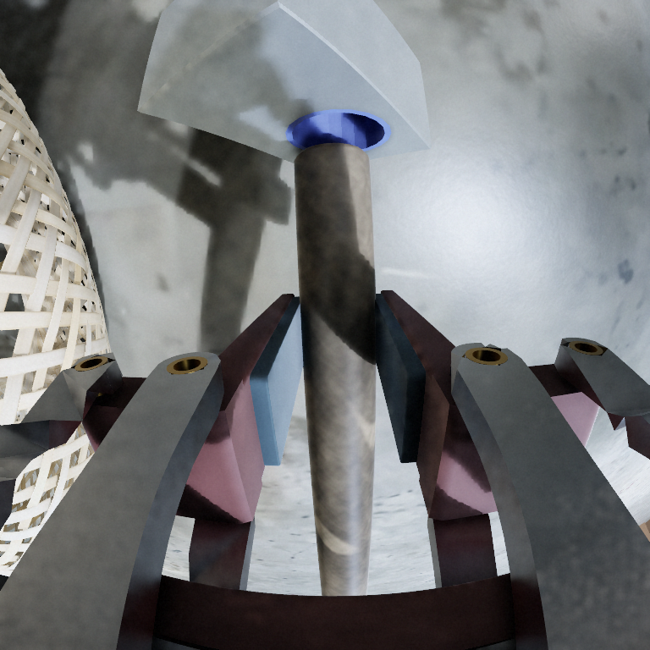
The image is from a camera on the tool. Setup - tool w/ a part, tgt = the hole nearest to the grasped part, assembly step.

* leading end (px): [331, 155]
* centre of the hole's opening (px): [338, 134]
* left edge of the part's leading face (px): [295, 157]
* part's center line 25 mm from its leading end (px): [334, 230]
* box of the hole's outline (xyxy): [292, 112, 384, 152]
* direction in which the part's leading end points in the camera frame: [-0.04, -0.99, -0.13]
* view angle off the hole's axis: 63.6°
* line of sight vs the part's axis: 68.1°
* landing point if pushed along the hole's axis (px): [331, 154]
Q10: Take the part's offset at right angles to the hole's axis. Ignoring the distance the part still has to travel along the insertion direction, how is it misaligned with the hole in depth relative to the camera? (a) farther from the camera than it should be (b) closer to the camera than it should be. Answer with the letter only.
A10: a
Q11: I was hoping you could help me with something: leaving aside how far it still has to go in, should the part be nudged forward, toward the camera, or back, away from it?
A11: forward
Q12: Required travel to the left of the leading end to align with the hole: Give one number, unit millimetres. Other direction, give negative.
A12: -2.2
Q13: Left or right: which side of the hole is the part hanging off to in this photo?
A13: left
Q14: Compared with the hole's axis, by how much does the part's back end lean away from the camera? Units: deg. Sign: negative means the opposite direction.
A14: +1.0
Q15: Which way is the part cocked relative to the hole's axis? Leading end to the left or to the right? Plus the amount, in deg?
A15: 1.1° left
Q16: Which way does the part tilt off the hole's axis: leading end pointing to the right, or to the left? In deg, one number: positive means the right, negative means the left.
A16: -1.1
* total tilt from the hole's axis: 1.5°
